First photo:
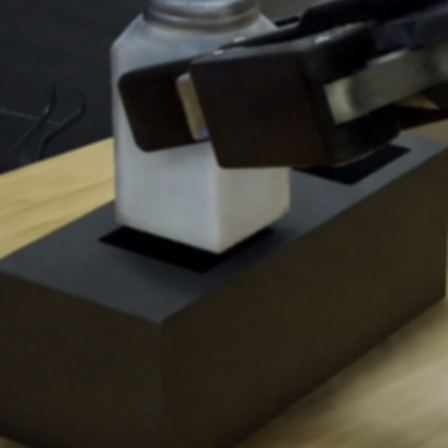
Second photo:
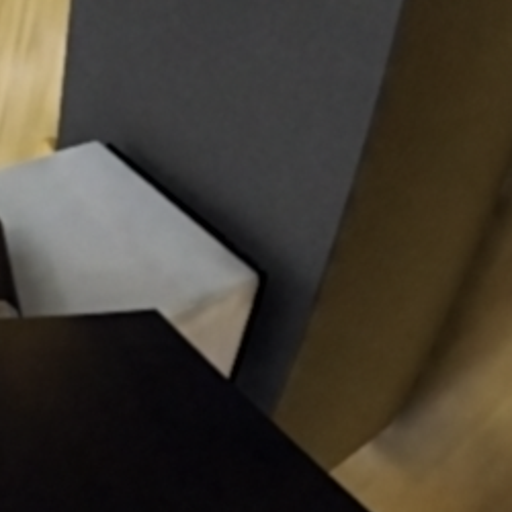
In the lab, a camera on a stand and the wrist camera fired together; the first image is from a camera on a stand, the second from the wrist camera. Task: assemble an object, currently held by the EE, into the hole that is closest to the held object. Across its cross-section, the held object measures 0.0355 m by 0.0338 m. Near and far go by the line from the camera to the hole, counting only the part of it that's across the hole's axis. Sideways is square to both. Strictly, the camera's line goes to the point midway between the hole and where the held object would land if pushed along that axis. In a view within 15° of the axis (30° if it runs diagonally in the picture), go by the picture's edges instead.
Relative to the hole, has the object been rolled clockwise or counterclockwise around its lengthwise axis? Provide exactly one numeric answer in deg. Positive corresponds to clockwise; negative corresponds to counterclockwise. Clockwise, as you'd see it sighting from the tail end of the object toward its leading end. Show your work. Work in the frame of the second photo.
Across its leading end, its midline runs from (85, 225) to (234, 367)
Matched to the hole, that would run from (85, 226) to (234, 366)
So it's rolled about 0°
So: 0
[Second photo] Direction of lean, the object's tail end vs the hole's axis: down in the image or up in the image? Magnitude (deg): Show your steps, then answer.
Leading end at (153, 291)
10 mm back along its center line: (97, 315)
If it were straight, that would be at (97, 315)
The difference has a component of 0.3 px up in the image
At about 7.03 px/mm, that's 0.3 / 7.03 = 0.0 mm
Its tail end leans asin(0.0 / 10) = 0° that way
So: 0°
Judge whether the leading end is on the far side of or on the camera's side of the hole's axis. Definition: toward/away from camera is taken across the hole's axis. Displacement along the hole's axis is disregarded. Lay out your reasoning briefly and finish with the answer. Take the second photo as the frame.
The second photo: leading end at (153, 291), hole at (162, 289)
The first photo: leading end at (203, 218), hole at (186, 235)
Let g be the gap along the axis, d the offset away from the second photo's camera, and s the offset downward in the second photo
s ≈ -0.2 mm
In the second photo it looks 1.3 mm out along the axis: 0.84 g + 0.55 d = 1.3
In the first photo it looks 4.4 mm across the axis (right is positive): -0.96 d + 0.27 s = 4.4
Solving: g = 4.6 mm, d = -4.6 mm
So: camera's side
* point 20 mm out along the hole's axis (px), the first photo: (186, 168)
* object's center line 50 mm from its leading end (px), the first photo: (201, 46)
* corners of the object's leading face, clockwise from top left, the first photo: (113, 223), (188, 183), (291, 212), (219, 255)
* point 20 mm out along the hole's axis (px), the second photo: (52, 335)
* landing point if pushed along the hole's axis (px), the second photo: (177, 281)
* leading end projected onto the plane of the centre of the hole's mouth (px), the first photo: (203, 233)
